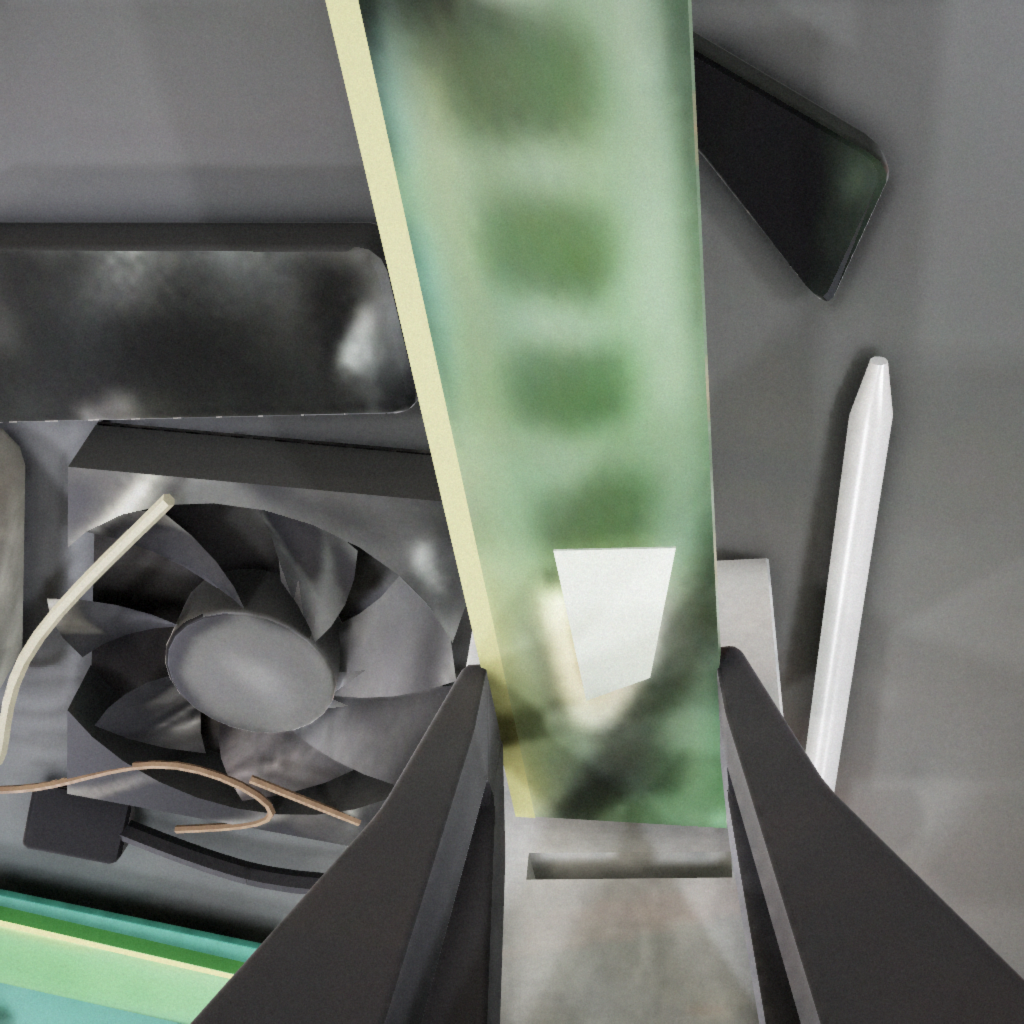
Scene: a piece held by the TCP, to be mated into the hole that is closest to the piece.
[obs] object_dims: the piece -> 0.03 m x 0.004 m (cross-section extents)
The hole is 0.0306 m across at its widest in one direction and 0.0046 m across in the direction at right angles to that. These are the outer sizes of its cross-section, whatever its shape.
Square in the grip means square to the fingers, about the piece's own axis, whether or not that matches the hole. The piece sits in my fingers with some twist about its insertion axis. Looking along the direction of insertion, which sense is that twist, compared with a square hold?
Clockwise

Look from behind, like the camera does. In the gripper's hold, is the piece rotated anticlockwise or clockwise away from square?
It's rotated clockwise by 8 degrees.

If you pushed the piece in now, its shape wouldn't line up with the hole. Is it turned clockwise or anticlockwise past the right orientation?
It's turned clockwise past it.
